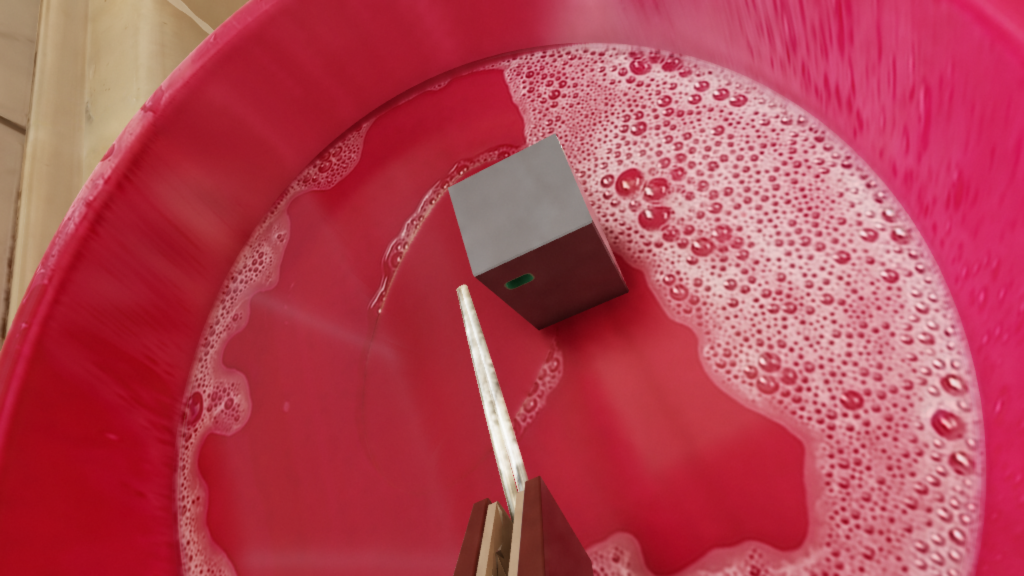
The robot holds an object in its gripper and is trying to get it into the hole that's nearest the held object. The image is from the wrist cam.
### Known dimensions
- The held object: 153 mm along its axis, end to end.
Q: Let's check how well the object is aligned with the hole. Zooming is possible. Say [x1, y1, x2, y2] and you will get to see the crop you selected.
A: [280, 180, 580, 480]
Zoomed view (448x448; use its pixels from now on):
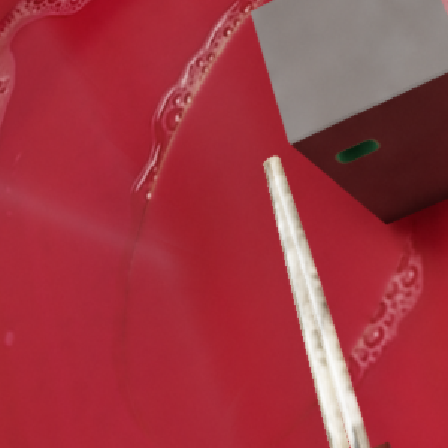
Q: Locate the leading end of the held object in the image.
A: (271, 159)
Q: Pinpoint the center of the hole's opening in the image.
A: (357, 151)
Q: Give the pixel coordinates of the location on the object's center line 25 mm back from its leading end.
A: (304, 278)
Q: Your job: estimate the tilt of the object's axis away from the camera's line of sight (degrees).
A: 54
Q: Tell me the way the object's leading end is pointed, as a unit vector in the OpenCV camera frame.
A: [-0.27, -0.78, 0.56]
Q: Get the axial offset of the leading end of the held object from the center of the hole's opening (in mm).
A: 2.8
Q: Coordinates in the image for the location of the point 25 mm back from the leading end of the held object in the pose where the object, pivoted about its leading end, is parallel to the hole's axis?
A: (306, 286)
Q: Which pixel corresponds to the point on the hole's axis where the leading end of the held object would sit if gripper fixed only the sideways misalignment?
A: (361, 163)
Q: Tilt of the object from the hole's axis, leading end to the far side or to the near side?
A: Far side
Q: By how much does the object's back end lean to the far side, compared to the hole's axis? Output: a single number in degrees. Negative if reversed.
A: -8
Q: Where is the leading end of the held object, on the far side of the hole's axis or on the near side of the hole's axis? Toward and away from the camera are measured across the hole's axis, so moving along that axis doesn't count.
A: Near side
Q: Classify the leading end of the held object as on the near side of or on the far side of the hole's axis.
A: Near side
